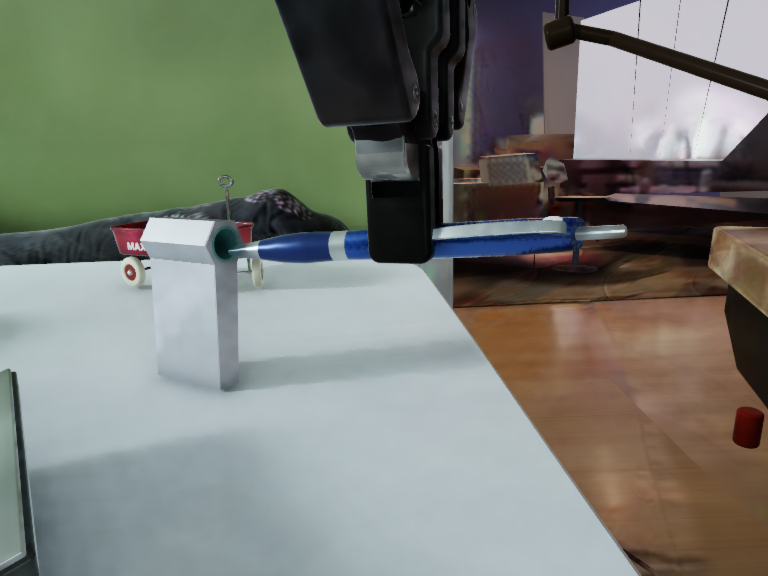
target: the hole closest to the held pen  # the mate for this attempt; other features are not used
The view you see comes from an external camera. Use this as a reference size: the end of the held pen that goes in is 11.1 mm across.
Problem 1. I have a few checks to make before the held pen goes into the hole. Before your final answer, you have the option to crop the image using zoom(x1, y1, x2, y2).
zoom(180, 200, 330, 350)
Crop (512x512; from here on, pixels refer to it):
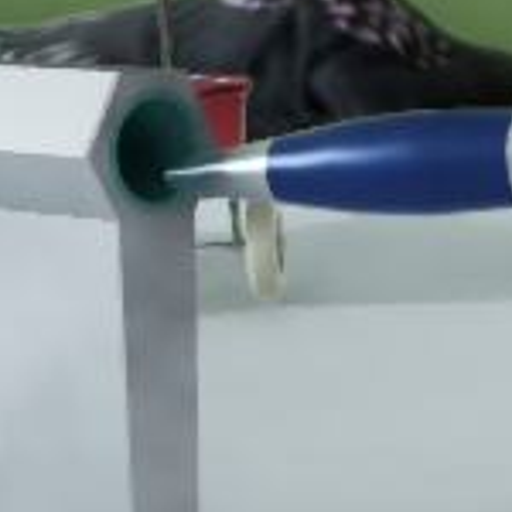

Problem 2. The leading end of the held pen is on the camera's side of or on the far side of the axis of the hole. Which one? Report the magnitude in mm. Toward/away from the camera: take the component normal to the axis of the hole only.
2 mm to the far side

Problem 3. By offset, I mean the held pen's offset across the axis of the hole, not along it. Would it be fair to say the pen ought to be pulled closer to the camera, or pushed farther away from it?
pulled

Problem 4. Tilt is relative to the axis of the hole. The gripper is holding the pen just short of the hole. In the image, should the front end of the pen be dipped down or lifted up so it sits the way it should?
up

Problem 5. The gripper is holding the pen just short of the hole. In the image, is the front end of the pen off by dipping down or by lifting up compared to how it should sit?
down

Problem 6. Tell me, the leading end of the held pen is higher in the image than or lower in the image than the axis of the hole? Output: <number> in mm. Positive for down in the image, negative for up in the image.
3

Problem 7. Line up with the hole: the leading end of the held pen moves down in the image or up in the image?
up

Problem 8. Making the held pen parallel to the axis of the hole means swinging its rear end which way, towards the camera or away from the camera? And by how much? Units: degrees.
7 degrees towards
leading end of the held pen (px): (172, 176)
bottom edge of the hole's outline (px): (152, 203)
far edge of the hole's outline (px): (193, 154)
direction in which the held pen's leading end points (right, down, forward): [-0.94, 0.02, 0.35]

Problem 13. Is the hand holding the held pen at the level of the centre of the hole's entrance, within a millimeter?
yes
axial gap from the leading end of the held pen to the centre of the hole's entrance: 0 mm
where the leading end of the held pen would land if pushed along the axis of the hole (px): (169, 176)
